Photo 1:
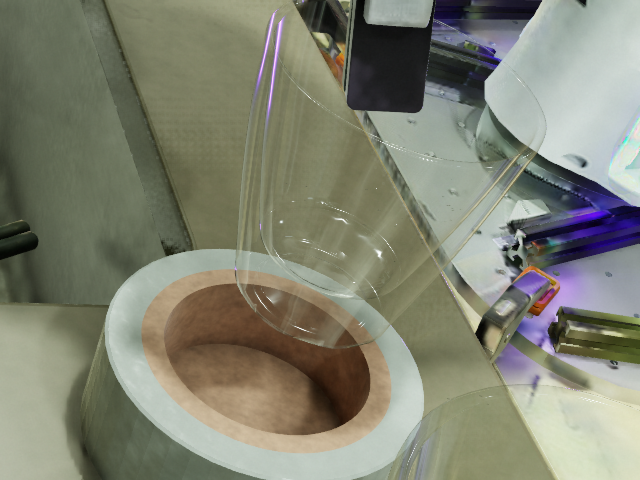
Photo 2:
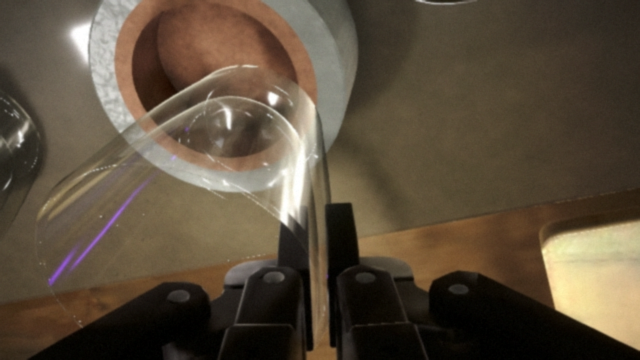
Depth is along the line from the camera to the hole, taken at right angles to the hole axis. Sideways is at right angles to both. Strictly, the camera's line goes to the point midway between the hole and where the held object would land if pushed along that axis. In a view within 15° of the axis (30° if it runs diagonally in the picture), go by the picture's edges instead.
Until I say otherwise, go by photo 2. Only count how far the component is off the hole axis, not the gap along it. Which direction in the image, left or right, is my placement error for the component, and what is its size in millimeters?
Right, 18.6 mm
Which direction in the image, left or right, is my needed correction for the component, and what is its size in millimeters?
Left, 18.6 mm
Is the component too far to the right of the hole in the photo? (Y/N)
Y
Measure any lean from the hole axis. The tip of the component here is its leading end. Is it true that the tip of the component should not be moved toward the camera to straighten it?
Yes
